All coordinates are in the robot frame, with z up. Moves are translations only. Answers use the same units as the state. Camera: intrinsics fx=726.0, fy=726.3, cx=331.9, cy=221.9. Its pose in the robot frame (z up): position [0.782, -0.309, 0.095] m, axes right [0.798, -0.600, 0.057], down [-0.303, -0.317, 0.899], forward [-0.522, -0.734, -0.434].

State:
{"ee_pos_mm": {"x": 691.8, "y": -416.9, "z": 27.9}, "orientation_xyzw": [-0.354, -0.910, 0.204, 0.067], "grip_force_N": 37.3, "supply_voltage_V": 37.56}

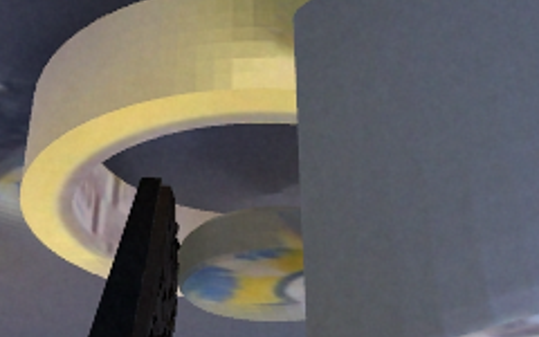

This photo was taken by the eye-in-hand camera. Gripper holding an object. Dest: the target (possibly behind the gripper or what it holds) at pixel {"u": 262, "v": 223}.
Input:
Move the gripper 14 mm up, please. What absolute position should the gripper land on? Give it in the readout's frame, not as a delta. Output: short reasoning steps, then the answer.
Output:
Now at {"x": 691.8, "y": -416.9, "z": 27.9}
Move by {"x": 0.0, "y": 0.0, "z": 14.0}
x: 691.8 + 0.0 = 691.8
y: -416.9 + 0.0 = -416.9
z: 27.9 + 14.0 = 41.9
Answer: {"x": 691.8, "y": -416.9, "z": 41.9}
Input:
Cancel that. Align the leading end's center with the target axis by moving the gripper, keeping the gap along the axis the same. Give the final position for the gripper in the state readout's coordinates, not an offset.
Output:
{"x": 689.7, "y": -413.5, "z": 27.9}
